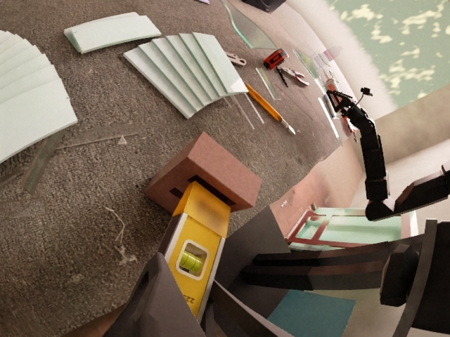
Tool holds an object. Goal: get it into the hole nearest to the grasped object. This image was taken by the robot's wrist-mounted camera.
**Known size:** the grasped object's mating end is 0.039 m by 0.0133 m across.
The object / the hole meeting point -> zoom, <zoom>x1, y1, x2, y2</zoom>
<zoom>100, 157, 280, 337</zoom>
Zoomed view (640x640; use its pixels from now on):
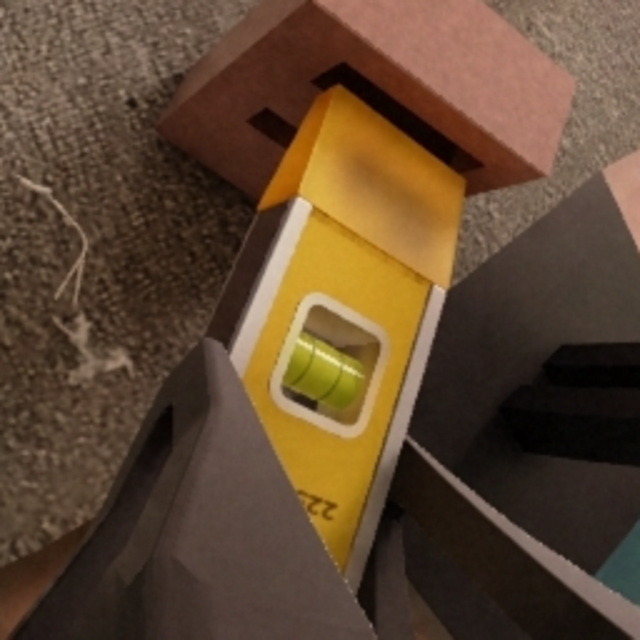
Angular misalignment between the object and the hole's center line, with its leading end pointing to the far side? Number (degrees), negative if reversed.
+7.1
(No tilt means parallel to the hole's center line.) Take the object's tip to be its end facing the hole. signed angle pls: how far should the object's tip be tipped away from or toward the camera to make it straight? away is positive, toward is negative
-7.1°
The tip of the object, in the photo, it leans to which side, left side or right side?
left
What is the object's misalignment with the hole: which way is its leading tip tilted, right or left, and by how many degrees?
Left, 3.1 degrees
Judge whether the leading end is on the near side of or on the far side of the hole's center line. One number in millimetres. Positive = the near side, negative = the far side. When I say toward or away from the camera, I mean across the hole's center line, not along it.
-2
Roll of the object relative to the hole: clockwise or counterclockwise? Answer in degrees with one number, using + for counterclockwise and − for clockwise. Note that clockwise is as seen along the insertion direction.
-2.5
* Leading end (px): (394, 138)
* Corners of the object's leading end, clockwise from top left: (317, 94), (338, 81), (467, 179), (443, 188)
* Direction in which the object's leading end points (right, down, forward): [0.25, -0.70, 0.67]
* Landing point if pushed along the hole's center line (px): (398, 128)
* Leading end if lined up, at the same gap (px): (393, 134)
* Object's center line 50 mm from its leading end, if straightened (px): (303, 342)
